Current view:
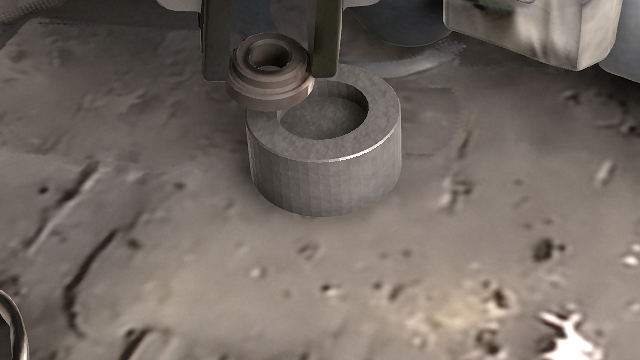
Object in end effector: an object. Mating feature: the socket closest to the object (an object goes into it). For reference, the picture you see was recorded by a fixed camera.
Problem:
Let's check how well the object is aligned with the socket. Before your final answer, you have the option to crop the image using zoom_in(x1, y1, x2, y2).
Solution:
zoom_in(170, 0, 520, 350)
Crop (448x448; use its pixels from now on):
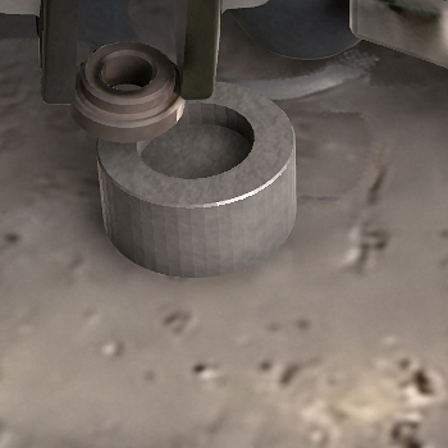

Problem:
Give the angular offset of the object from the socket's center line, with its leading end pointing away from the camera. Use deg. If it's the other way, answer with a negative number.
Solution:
5.6

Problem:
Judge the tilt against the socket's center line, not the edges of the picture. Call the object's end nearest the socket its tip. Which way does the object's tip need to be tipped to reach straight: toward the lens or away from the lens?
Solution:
Toward the lens, by 5.6°.

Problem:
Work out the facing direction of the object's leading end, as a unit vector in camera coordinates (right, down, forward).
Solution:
[-0.05, 0.68, 0.73]

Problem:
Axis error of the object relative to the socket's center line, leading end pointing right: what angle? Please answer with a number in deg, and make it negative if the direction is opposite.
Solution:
-5.3

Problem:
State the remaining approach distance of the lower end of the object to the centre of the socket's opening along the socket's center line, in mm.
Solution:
9.1 mm

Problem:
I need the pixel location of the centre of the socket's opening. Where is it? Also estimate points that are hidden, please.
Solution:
[195, 139]

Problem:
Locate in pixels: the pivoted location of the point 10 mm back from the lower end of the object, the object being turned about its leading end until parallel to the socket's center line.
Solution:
[123, 66]

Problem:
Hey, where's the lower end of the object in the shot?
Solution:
[126, 104]

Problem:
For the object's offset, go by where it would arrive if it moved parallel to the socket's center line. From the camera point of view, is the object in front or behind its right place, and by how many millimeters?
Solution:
Behind, 2.7 mm

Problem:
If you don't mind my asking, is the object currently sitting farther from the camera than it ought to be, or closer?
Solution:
farther

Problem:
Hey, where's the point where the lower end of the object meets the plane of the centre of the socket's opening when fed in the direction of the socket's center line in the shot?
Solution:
[129, 137]

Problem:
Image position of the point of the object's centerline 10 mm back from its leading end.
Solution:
[127, 69]
